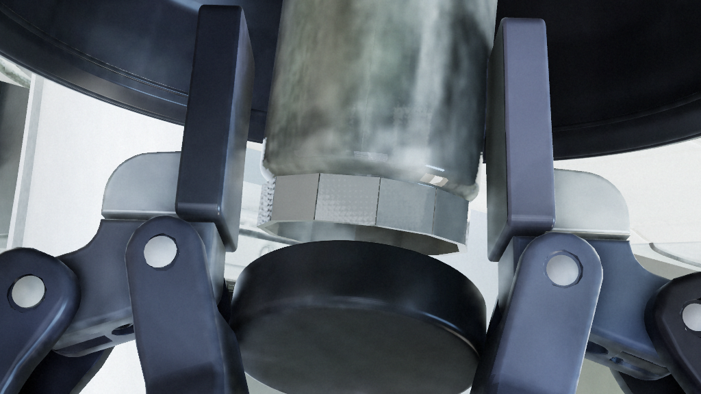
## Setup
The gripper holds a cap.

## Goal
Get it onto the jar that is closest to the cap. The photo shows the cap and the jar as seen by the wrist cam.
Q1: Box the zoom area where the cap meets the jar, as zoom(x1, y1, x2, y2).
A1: zoom(220, 44, 570, 394)
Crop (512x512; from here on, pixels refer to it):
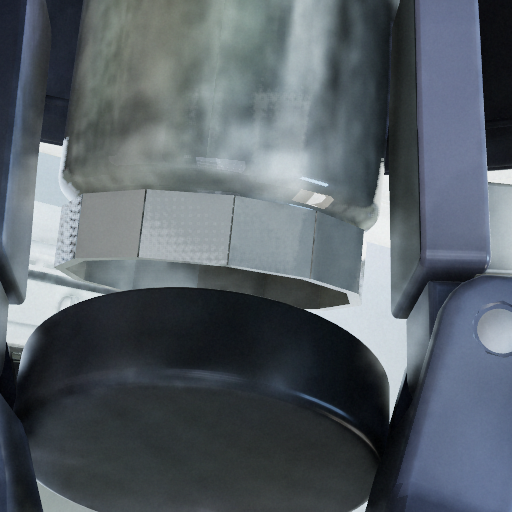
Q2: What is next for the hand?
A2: Tilt the cap's back end 24° further from the camera, pivoting on its leading end. Move the cap 0.08 cm to the left and 0.19 cm further from the camera. Then push it straight on.
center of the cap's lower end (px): (204, 382)
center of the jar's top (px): (208, 286)
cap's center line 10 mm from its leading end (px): (196, 458)
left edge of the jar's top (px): (55, 269)
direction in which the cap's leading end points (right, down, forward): [0.09, -0.82, 0.56]
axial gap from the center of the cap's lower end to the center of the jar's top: 1.20 cm
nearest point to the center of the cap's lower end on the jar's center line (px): (197, 382)
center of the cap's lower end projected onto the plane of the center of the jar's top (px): (215, 285)
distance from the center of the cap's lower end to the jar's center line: 0.21 cm
